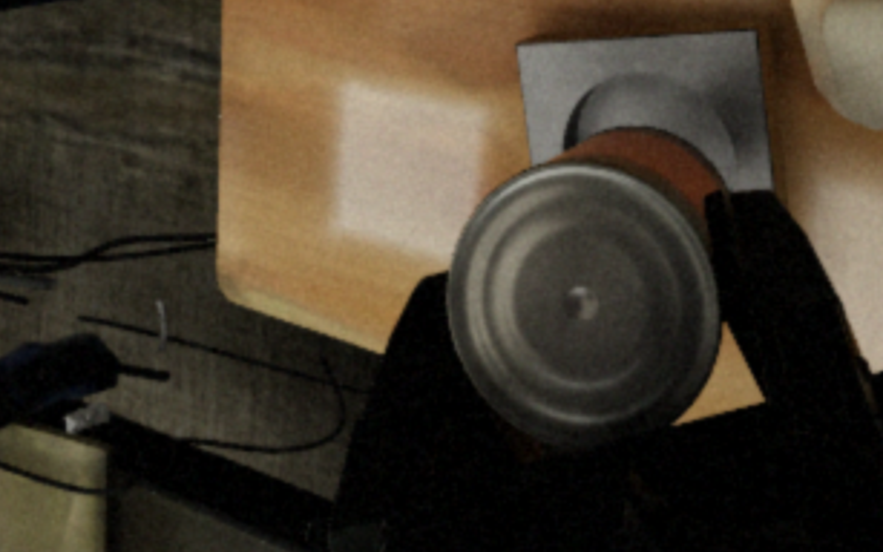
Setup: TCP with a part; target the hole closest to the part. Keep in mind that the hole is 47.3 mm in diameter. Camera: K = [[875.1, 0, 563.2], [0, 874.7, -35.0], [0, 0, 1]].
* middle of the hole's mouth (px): x=645, y=161
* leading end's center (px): x=637, y=224
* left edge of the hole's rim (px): x=562, y=150
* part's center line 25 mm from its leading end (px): x=618, y=250
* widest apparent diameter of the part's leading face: 204 px
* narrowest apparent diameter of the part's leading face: 191 px
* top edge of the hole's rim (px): x=646, y=72
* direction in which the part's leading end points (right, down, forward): [0.23, 0.09, 0.97]
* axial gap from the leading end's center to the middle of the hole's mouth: 36.3 mm
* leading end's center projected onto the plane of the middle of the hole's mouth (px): x=679, y=172
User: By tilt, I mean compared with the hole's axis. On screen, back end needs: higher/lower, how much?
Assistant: Lower, 11°
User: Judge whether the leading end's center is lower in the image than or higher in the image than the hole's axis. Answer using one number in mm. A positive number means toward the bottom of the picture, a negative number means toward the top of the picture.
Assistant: 1.8
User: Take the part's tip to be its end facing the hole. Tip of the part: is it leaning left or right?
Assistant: Left.
